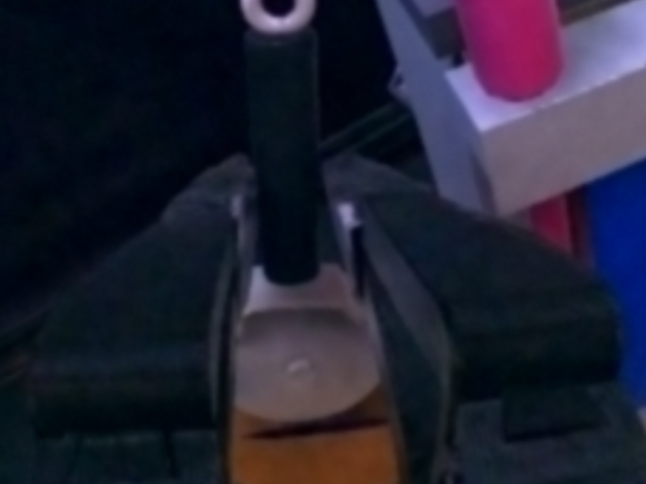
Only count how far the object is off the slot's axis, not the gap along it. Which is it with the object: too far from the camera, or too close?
Too close to the camera, 1.5 mm.
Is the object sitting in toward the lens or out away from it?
in
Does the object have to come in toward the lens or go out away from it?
out
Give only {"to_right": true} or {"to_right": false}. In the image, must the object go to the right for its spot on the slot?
{"to_right": true}
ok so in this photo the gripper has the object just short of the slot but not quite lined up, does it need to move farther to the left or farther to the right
farther to the right
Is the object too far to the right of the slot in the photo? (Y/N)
N
